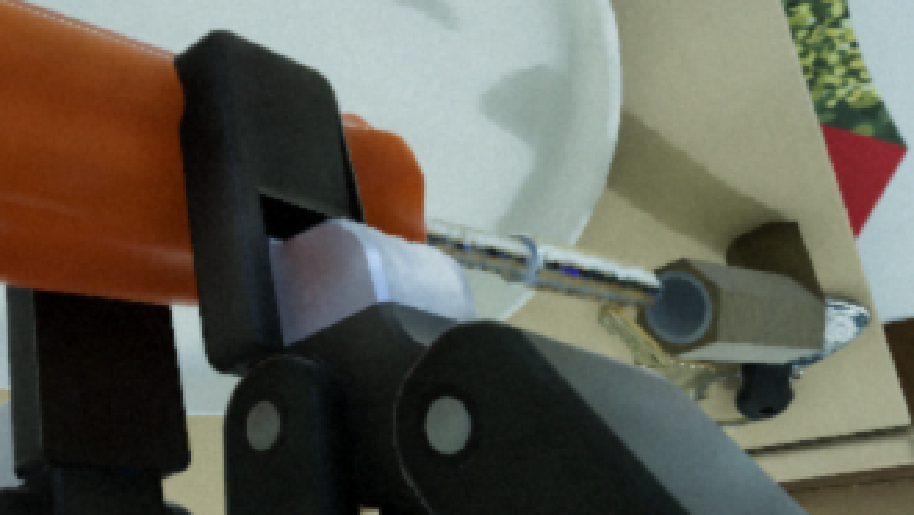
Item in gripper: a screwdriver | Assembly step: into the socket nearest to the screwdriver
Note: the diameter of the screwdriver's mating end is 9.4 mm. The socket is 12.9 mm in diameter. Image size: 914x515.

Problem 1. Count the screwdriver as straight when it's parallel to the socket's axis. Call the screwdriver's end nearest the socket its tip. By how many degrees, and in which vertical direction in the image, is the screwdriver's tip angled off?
2° down

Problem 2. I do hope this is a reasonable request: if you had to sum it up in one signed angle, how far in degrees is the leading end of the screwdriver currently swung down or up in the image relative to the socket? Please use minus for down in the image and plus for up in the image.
-2°

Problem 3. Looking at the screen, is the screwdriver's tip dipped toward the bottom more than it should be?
Yes

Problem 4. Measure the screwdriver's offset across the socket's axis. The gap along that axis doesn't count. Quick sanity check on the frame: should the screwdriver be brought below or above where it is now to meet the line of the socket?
Below

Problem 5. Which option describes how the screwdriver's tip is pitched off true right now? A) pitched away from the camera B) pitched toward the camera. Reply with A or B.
A

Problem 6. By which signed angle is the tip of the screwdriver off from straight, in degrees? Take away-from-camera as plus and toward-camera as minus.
+3°

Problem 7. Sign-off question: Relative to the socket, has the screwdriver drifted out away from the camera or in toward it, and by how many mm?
In toward the camera, 4.4 mm

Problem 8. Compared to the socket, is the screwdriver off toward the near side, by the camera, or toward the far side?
Toward the near side, 4.4 mm.
